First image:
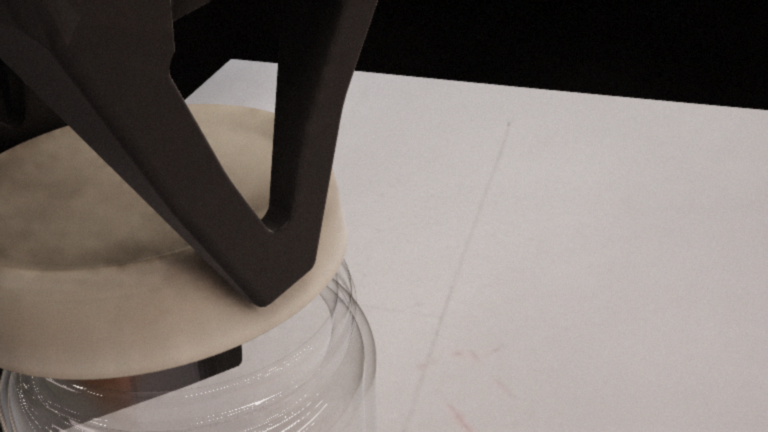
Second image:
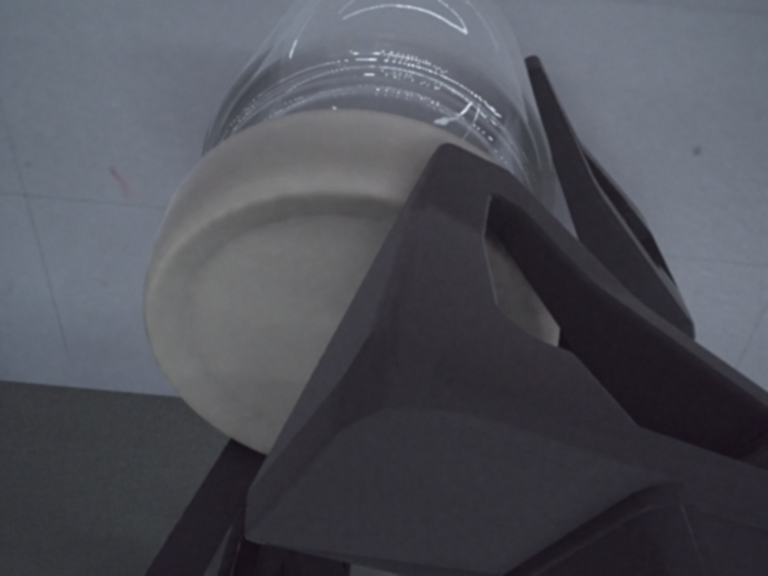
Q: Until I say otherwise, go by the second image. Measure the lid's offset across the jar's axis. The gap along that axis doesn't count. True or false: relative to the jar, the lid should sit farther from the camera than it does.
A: False
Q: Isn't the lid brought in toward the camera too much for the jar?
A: No
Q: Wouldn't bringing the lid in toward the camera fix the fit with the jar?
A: Yes
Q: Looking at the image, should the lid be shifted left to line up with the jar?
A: No
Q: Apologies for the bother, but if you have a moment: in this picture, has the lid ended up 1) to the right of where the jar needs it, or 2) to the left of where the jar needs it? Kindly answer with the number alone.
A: 2
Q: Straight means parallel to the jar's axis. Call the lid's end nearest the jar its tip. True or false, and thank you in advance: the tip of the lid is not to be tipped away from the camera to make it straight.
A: False
